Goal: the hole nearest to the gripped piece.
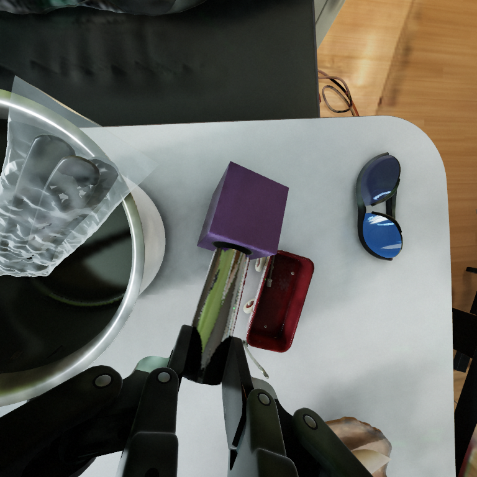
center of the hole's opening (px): (232, 248)
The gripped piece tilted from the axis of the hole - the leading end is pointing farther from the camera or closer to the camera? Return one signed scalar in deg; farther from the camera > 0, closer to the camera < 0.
+10
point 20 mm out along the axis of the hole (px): (226, 273)
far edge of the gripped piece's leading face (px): (230, 261)
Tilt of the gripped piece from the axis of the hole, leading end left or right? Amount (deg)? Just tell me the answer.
right, 1°
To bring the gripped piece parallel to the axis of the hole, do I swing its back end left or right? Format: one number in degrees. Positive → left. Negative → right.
-1
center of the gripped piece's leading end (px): (232, 255)
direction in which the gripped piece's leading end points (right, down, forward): [0.24, -0.87, 0.43]
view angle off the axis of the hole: 77°
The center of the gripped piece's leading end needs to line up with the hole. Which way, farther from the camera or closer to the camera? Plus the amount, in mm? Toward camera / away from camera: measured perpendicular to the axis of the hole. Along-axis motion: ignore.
Can't tell exactly from this view: probably between 1.0 mm farther and 17.0 mm farther. I'd look again from closer, or from another side.
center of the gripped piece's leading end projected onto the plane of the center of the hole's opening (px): (234, 247)
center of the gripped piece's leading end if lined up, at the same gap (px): (230, 256)
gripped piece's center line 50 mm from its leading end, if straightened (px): (214, 324)
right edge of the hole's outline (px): (251, 253)
